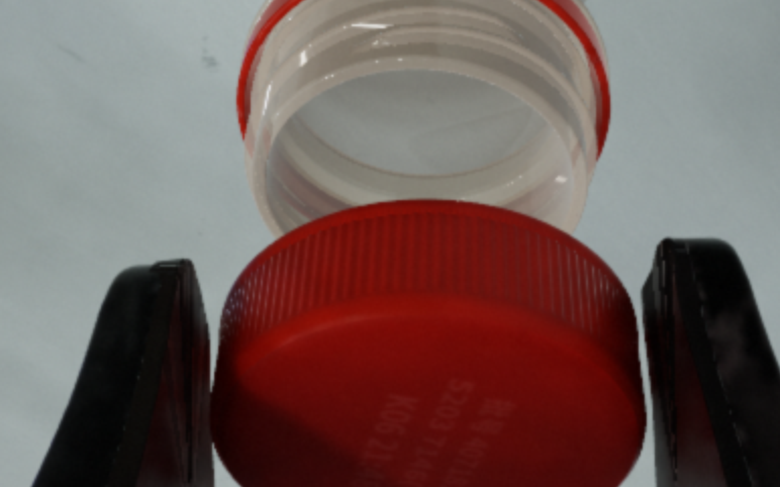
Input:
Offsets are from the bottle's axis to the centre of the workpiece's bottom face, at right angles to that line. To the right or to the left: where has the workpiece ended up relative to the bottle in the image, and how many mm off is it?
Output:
To the right, 1.6 mm

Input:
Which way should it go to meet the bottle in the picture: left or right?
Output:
Left

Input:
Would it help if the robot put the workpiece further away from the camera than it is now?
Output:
No

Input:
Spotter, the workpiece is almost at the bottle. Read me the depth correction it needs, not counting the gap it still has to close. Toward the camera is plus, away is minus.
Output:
+5.6 mm
